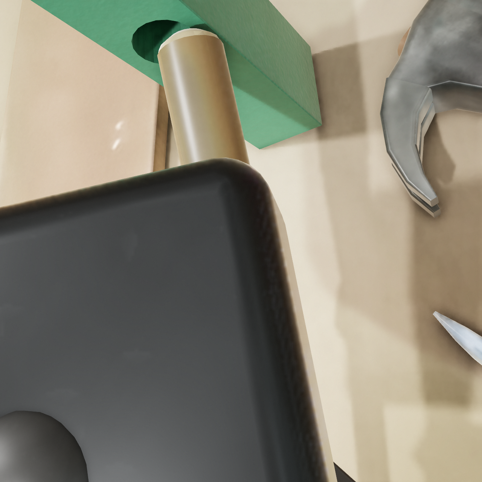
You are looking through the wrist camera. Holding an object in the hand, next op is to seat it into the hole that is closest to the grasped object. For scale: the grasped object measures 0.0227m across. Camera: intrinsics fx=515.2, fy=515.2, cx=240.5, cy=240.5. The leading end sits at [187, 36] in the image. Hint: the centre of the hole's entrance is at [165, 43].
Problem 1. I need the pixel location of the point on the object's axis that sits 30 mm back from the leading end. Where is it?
[205, 120]
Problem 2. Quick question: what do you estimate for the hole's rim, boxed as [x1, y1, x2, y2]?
[131, 19, 198, 64]
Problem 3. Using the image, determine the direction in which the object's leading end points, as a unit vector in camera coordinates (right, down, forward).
[-0.21, -0.97, 0.06]
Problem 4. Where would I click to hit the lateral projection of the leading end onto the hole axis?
[165, 50]
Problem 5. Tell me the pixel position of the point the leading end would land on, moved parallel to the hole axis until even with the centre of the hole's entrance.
[186, 29]
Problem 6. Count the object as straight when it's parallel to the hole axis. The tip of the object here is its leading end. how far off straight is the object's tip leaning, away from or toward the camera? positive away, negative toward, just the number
-12.8°
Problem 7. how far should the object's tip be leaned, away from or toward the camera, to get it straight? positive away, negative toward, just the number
+12.8°
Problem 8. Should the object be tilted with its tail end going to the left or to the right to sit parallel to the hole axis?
left
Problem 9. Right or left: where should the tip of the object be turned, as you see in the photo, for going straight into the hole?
right
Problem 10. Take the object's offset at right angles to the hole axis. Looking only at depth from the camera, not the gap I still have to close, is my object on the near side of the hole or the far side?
It's on the near side.
